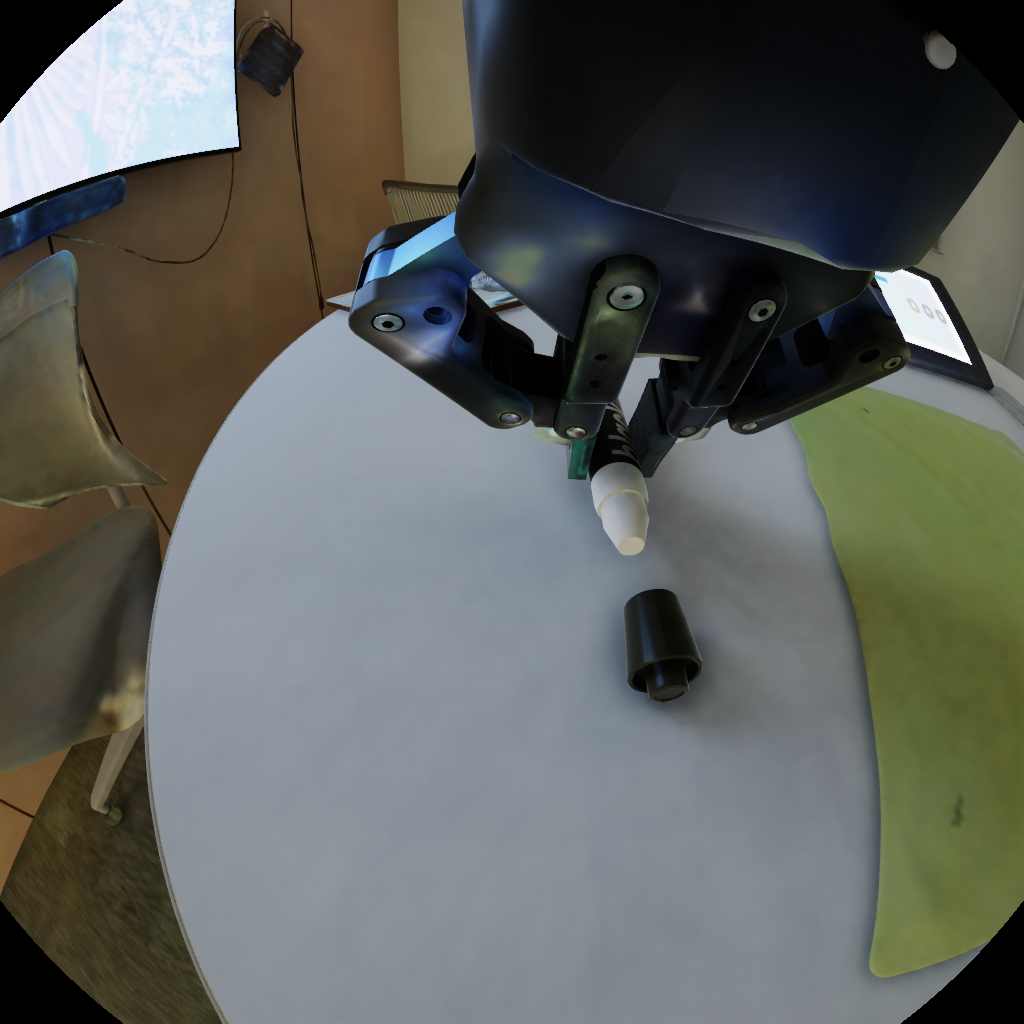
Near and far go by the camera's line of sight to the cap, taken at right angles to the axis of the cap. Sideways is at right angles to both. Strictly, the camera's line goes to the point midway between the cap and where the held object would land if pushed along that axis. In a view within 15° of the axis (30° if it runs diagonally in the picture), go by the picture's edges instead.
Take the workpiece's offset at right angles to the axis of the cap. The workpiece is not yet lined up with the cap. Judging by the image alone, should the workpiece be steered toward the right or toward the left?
Toward the right
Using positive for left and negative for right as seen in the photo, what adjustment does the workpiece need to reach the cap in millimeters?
-1.7 mm
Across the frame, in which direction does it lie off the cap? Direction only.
left
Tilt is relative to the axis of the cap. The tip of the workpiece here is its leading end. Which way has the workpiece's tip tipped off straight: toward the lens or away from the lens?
Away from the lens, by 2°.
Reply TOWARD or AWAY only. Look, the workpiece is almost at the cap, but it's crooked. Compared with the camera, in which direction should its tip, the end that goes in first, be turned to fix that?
TOWARD
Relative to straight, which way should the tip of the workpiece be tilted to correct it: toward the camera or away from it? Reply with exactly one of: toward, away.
toward
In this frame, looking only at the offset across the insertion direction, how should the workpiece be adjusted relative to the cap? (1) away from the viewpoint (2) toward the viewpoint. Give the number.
1
